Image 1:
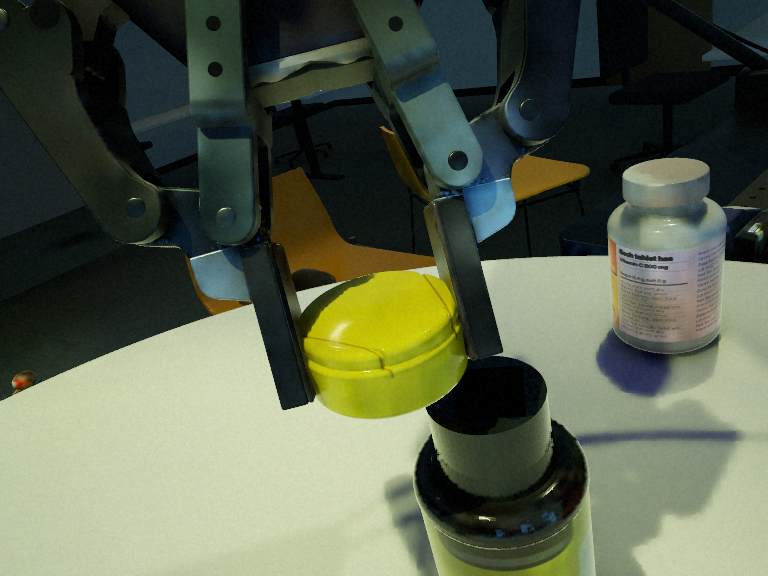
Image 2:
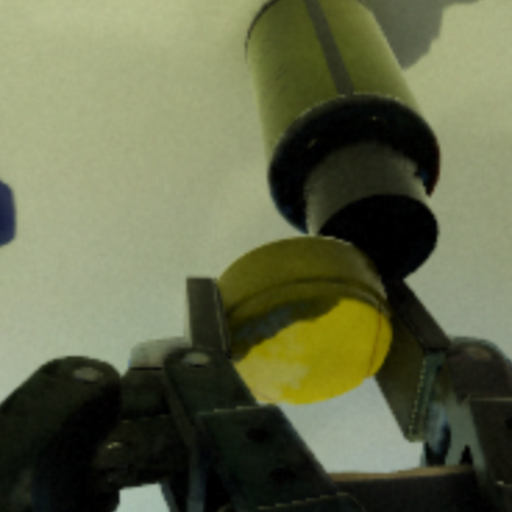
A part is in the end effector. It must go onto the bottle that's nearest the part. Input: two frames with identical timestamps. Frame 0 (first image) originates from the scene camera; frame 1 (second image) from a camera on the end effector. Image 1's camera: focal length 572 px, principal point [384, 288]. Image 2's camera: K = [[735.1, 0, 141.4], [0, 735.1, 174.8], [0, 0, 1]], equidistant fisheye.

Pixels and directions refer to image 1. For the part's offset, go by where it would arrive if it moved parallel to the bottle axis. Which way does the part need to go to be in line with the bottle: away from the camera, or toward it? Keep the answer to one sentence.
It needs to go away from the camera.
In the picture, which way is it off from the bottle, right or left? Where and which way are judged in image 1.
left
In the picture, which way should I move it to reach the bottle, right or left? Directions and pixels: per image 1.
right
